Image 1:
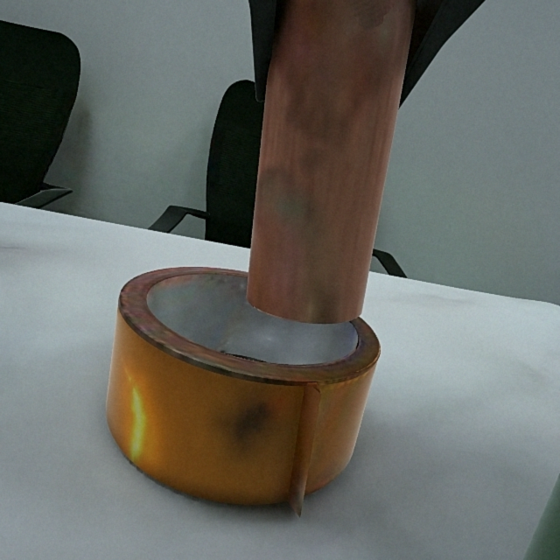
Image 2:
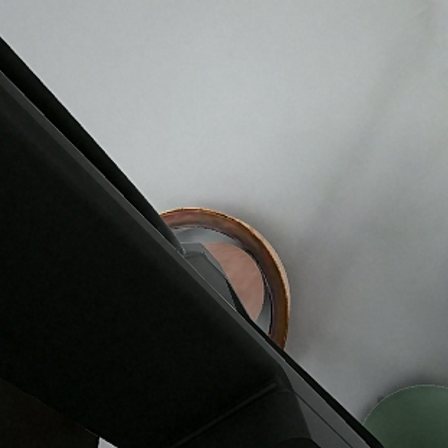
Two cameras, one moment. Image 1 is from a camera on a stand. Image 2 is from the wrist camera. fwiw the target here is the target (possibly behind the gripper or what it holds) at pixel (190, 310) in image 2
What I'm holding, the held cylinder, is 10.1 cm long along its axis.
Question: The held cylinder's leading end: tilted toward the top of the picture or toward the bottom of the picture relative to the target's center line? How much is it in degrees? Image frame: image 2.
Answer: up, 1 degree
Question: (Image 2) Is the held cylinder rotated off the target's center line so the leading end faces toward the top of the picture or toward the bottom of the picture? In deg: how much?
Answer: up, 1 degree
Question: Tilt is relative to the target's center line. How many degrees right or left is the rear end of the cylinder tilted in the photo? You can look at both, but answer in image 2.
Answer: 7° left.
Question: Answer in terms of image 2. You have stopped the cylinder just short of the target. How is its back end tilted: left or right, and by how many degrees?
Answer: Left, 7°
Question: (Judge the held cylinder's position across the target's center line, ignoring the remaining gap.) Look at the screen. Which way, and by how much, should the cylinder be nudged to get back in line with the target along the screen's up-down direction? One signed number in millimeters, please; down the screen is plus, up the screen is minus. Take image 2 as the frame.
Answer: +10 mm
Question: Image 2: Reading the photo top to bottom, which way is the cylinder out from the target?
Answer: Toward the top
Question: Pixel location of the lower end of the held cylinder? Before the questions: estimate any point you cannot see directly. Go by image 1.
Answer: [303, 303]
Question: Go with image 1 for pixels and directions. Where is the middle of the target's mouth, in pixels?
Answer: [255, 310]
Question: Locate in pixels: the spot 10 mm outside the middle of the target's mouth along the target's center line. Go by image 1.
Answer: [260, 285]
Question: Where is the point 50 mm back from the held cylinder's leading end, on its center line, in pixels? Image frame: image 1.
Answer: [321, 164]
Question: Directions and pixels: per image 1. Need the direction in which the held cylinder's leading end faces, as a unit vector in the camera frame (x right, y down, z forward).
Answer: [-0.10, 0.96, 0.24]
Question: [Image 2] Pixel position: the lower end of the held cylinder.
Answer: [218, 289]
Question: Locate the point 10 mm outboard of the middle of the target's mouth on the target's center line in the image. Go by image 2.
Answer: [185, 314]
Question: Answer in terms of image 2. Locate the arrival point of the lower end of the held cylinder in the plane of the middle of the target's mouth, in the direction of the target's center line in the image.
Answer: [219, 288]
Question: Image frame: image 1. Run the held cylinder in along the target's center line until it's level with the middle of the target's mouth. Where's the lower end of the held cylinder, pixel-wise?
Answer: [300, 317]
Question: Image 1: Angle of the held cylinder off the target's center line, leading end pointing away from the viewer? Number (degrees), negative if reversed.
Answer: -1
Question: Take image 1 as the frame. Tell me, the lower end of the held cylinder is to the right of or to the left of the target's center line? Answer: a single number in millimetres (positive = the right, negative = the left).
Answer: 17
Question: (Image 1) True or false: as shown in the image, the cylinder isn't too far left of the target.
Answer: True
